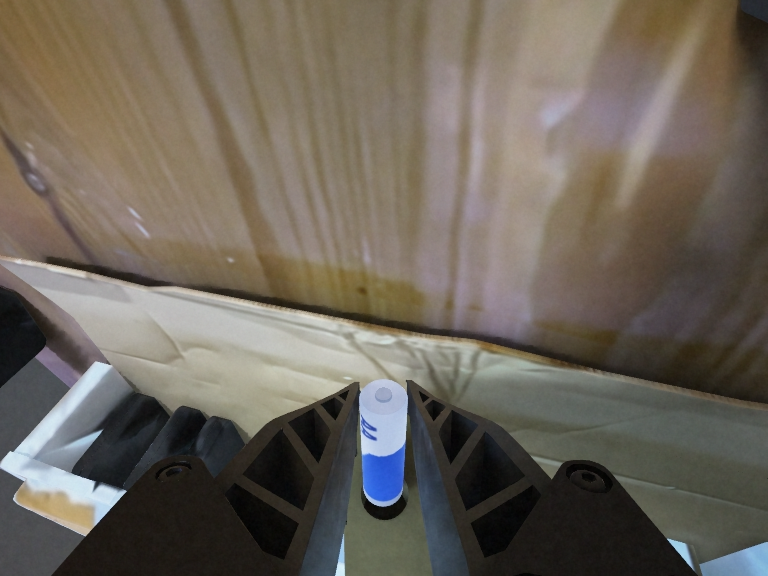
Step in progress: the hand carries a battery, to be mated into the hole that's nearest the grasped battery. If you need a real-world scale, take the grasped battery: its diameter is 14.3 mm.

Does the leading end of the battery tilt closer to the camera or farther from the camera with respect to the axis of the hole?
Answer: closer

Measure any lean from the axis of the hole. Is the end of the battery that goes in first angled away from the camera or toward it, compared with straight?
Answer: toward

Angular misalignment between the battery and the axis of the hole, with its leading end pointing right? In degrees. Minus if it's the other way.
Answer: -2

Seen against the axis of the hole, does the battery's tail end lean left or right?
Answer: right

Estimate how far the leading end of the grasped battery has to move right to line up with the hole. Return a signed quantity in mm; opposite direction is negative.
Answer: 0.5

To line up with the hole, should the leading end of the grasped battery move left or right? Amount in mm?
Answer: right, 0.5 mm

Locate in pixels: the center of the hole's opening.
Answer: (384, 493)

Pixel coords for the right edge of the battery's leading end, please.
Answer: (402, 486)

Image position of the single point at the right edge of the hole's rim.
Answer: (408, 491)

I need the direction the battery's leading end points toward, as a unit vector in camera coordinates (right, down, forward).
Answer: [0.00, 0.84, 0.55]

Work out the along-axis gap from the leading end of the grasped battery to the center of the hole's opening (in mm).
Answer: 5.5 mm

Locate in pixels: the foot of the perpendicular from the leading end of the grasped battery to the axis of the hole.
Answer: (384, 487)

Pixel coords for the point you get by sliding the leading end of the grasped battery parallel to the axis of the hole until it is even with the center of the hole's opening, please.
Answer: (383, 492)
